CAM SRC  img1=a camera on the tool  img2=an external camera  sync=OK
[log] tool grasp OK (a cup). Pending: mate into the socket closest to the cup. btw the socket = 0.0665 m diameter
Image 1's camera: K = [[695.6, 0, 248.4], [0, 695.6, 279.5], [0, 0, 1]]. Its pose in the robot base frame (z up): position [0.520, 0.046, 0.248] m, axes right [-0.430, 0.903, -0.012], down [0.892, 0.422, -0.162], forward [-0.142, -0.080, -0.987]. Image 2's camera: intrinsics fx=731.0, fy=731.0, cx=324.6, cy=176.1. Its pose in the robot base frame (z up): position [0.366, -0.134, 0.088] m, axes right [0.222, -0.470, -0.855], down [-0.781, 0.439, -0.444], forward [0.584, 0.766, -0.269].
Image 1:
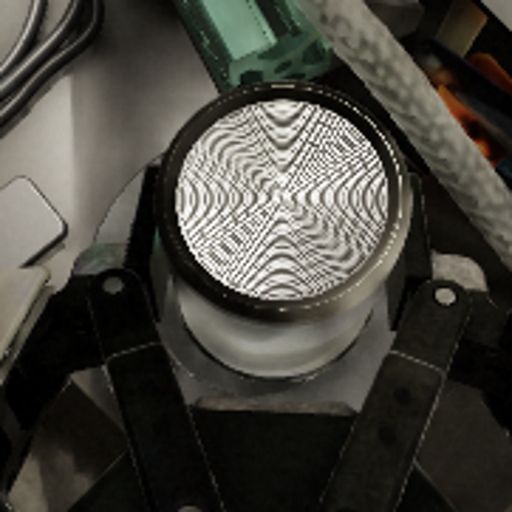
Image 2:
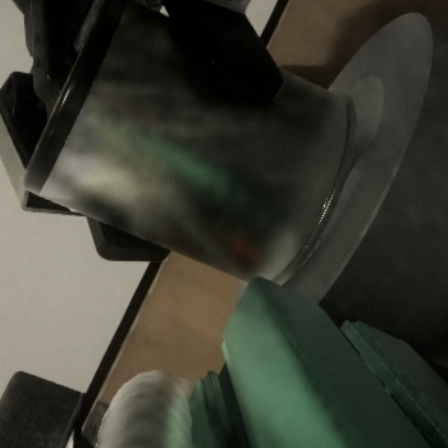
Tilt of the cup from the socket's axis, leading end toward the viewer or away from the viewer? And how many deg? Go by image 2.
away, 5°

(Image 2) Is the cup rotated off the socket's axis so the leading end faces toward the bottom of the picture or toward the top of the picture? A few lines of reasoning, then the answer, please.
Leading end at [298, 190]
50 mm back along its center line: [139, 119]
If it were straight, that would be at [141, 111]
The difference has a component of 8.4 px toward the bottom of the picture
At about 3.68 px/mm, that's 8.4 / 3.68 = 2.3 mm
Its back end leans asin(2.3 / 50) = 3° that way, so its leading end points toward the top of the picture
Final answer: up

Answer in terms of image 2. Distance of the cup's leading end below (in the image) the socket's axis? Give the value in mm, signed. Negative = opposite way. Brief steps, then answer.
Leading end at [298, 190], socket at [320, 176]
Gap along the axis ≈ 3.6 mm
Pushed straight in, it lands at [309, 196]
Its miss has a component of 23.0 px toward the bottom of the picture
Scale that way ≈ 3.4 px/mm
Offset = 23.0 / 3.4 = 6.8 mm
Final answer: 6.8

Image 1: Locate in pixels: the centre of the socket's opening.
[253, 289]

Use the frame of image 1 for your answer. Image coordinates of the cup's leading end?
[274, 281]

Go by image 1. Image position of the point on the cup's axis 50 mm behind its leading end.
[278, 226]

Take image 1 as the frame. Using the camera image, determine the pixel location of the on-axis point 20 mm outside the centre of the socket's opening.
[253, 278]

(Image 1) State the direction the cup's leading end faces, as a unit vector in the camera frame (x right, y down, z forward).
[0.02, 0.27, 0.96]

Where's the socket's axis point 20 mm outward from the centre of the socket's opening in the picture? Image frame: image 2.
[261, 145]

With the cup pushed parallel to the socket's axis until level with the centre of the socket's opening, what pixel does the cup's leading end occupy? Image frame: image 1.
[274, 282]
